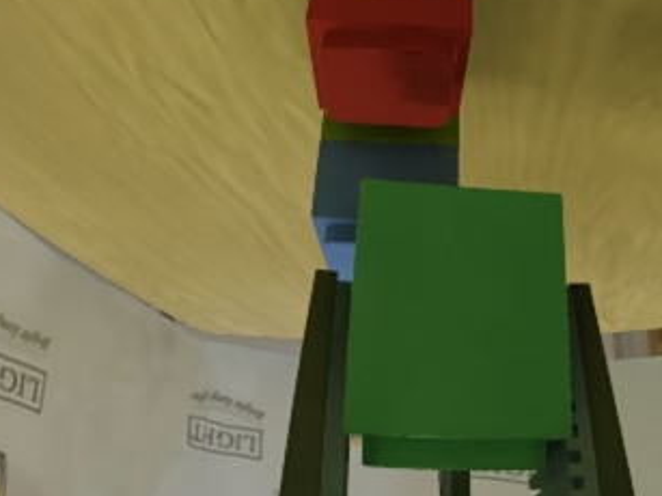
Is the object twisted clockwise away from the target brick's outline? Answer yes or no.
Yes
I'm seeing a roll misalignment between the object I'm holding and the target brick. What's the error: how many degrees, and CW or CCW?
3° CW
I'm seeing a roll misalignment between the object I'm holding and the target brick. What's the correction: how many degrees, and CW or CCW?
3° CCW
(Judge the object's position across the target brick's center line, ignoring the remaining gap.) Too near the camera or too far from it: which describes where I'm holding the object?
Too near the camera.
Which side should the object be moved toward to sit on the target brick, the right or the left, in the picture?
left
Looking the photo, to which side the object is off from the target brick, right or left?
Right
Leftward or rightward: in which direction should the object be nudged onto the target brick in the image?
Leftward
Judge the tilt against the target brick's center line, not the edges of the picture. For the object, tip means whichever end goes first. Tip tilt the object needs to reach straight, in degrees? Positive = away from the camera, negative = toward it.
+2°
